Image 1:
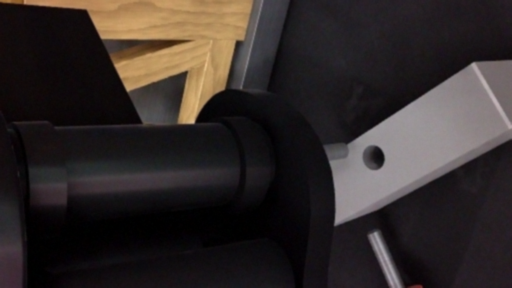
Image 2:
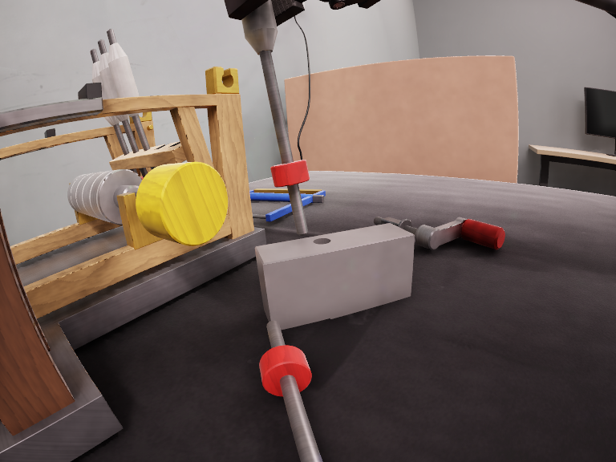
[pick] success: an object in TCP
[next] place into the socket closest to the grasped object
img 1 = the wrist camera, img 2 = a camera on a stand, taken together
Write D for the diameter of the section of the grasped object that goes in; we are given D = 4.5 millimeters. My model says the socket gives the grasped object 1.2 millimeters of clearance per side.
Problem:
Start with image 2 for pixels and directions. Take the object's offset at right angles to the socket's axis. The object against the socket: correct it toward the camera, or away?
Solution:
toward the camera

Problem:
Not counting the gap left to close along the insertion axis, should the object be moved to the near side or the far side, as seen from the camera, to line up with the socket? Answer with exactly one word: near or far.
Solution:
near

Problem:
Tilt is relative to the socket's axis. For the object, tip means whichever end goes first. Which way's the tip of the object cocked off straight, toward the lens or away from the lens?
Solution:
Toward

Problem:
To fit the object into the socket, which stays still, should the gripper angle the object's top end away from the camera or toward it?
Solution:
Angle the top end 2.9 degrees toward the camera.

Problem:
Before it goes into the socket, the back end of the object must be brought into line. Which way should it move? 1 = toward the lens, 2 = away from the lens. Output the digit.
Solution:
1

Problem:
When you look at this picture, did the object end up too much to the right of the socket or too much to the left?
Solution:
left

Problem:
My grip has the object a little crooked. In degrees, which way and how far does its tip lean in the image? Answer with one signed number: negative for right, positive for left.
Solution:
-7.2°

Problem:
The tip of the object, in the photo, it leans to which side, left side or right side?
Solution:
right

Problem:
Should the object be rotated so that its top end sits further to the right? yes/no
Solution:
yes
